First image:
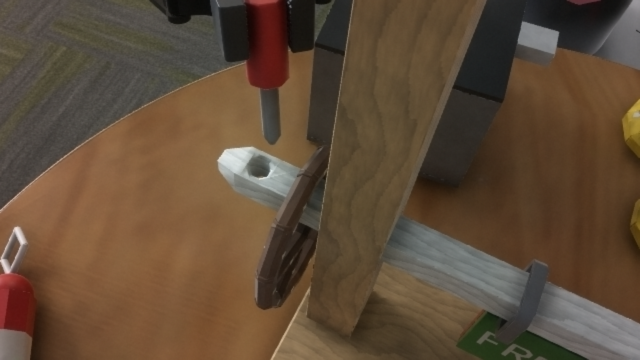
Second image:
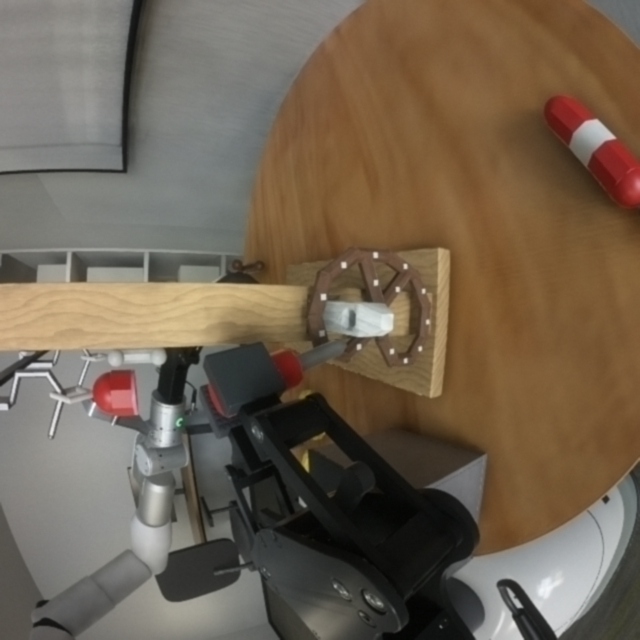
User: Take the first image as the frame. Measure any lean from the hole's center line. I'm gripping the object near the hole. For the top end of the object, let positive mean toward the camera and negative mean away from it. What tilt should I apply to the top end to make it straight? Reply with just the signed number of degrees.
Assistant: 16
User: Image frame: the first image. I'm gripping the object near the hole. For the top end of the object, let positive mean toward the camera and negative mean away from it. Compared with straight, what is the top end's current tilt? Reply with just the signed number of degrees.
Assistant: -16
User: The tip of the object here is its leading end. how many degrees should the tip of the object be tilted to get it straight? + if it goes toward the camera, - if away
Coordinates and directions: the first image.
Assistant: -16°
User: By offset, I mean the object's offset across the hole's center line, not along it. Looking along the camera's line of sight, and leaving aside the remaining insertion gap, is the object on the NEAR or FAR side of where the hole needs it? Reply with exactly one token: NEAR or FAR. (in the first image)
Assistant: FAR
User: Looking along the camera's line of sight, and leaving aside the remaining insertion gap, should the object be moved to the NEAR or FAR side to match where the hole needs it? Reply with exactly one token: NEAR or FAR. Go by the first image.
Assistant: NEAR
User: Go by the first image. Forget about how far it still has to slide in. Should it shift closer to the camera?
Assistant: Yes
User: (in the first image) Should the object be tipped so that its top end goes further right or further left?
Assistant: right
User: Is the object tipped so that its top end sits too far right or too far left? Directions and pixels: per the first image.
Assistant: left
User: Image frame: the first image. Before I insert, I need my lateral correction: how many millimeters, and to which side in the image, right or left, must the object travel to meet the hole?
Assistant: 4 mm, left
